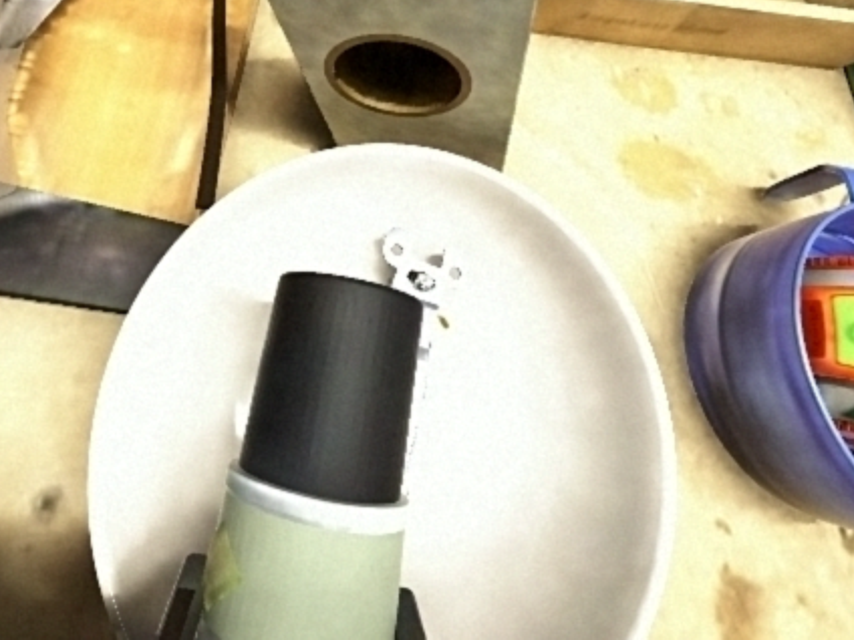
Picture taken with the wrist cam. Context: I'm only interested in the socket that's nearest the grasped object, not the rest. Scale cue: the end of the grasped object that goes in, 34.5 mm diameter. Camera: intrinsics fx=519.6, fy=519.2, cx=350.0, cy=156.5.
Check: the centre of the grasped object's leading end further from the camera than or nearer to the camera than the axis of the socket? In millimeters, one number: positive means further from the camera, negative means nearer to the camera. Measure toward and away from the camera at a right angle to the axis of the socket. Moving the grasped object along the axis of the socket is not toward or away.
-0.4
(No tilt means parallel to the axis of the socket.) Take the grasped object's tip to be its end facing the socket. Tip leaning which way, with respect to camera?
Toward the camera.
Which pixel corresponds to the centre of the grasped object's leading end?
(351, 285)
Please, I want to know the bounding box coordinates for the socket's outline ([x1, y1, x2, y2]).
[333, 40, 461, 112]
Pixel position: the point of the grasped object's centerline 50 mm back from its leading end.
(307, 539)
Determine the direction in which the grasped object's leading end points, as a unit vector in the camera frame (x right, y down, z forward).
[0.18, -0.92, 0.34]
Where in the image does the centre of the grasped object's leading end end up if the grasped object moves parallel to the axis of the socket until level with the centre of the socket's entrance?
(388, 78)
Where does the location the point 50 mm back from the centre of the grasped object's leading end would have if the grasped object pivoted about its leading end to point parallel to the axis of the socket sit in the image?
(307, 542)
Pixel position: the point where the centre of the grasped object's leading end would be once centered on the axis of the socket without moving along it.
(361, 287)
